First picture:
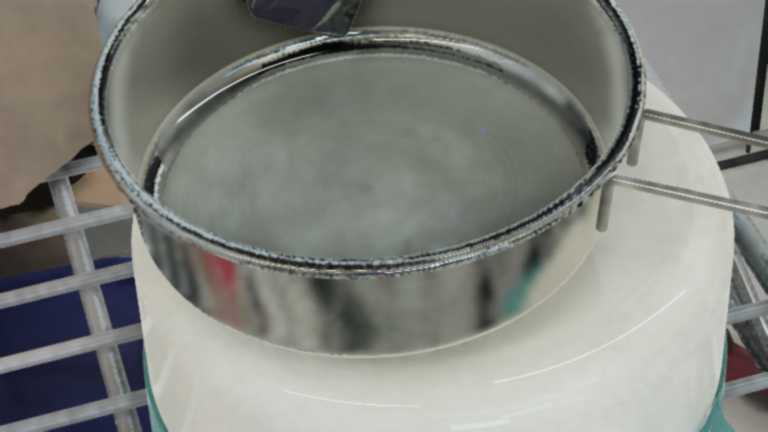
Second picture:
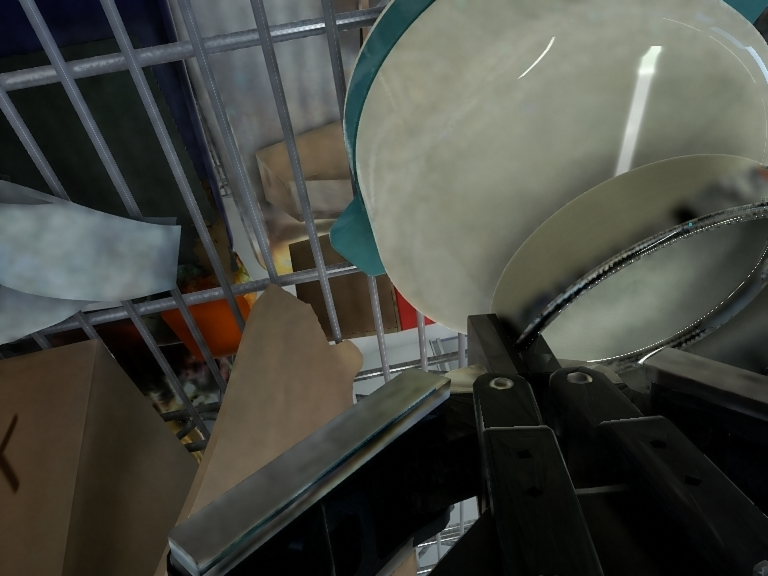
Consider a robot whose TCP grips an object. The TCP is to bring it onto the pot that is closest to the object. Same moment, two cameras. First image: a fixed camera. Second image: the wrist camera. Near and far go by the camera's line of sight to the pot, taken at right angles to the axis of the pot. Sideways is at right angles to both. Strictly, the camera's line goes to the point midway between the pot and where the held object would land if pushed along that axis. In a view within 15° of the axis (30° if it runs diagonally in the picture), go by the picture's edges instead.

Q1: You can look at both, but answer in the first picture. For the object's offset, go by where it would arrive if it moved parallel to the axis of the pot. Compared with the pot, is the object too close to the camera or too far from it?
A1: Too close

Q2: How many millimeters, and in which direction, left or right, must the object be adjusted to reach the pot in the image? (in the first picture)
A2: 10 mm, right

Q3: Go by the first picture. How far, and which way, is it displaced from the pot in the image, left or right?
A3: 10 mm left
